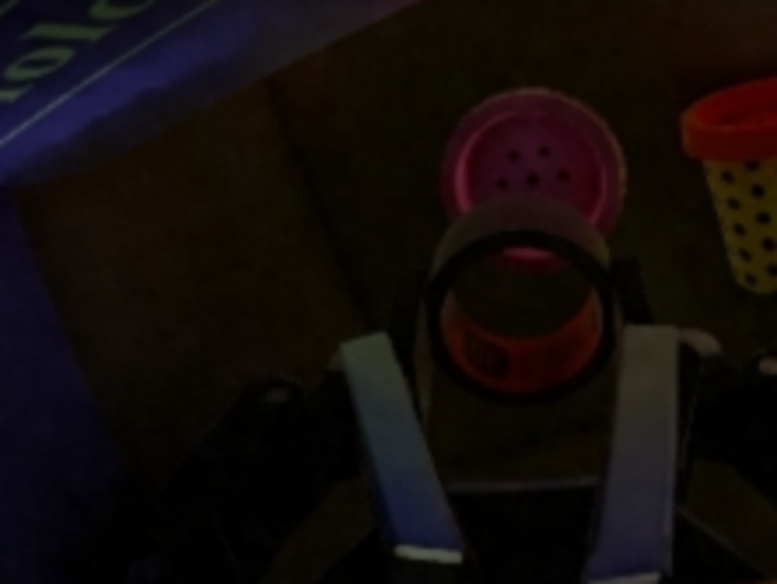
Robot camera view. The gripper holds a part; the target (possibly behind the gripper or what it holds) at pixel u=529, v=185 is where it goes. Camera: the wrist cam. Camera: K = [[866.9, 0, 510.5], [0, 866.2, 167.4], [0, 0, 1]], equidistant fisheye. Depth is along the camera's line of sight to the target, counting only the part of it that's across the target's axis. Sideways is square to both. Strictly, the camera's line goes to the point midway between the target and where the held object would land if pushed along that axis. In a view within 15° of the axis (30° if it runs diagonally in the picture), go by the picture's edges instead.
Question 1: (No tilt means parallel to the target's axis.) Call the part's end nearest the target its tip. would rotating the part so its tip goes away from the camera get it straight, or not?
yes
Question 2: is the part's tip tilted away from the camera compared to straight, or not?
no
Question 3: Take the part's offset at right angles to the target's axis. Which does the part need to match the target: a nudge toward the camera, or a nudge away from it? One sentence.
It needs a nudge toward the camera.
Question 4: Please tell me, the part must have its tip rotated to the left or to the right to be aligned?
To the right.
